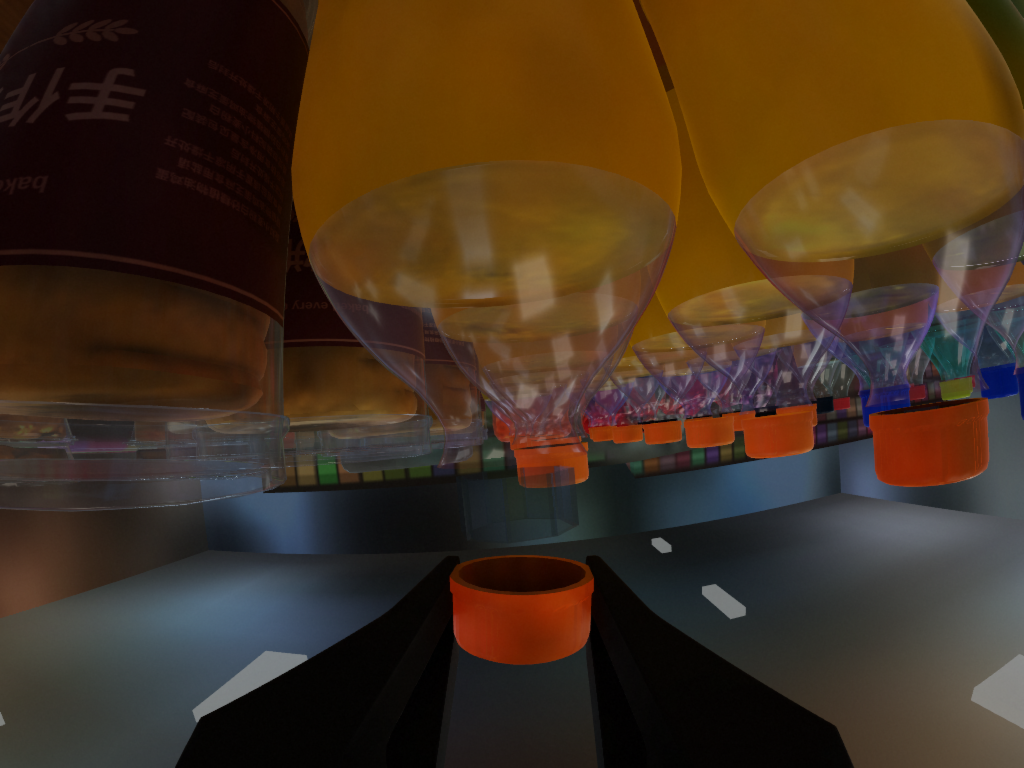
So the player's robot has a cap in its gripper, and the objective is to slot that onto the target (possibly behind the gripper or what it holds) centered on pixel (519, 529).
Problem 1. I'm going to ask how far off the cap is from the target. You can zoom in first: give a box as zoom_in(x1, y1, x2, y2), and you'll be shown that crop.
zoom_in(430, 480, 640, 690)
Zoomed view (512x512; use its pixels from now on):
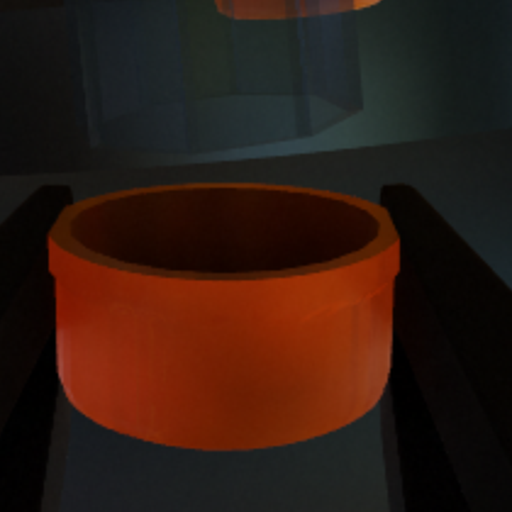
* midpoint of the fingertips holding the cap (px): [226, 232]
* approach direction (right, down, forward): [-0.09, -0.99, 0.10]
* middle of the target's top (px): [217, 119]
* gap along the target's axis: 9 mm
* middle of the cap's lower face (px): [224, 225]

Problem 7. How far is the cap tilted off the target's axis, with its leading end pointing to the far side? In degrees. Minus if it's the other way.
1
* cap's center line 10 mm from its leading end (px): [224, 327]
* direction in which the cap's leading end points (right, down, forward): [0.00, -0.99, 0.11]

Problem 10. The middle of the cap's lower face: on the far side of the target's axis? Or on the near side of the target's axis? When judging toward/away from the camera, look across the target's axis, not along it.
near side

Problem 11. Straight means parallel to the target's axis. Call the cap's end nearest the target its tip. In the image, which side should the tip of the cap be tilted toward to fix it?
Left
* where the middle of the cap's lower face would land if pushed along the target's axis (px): [215, 125]
